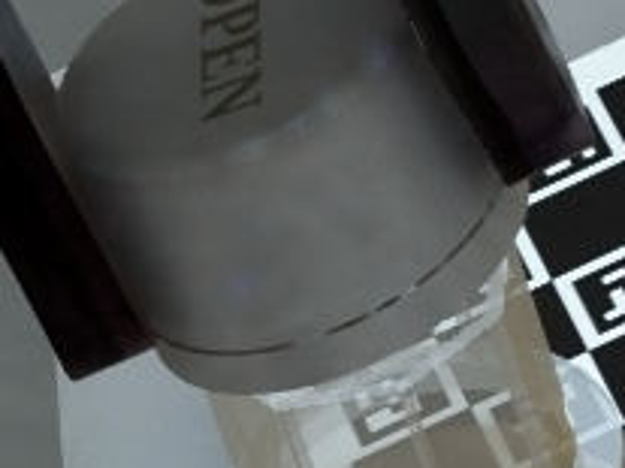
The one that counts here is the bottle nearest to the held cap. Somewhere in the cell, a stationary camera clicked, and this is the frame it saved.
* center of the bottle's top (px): [351, 297]
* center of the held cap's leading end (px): [339, 258]
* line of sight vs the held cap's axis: 58°
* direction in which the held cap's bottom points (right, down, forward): [0.37, 0.74, 0.56]
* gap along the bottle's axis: 4 mm
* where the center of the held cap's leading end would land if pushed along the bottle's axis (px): [352, 294]
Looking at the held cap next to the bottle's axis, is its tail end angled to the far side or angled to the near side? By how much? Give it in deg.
6° to the far side
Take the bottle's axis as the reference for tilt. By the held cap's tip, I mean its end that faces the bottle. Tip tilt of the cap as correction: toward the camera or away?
As correction, the tip should be tilted 6° away from the camera.
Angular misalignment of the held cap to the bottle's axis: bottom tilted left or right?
right
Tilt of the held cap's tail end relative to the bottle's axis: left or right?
left
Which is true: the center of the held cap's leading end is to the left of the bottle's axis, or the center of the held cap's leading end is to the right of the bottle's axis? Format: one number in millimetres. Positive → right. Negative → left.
0
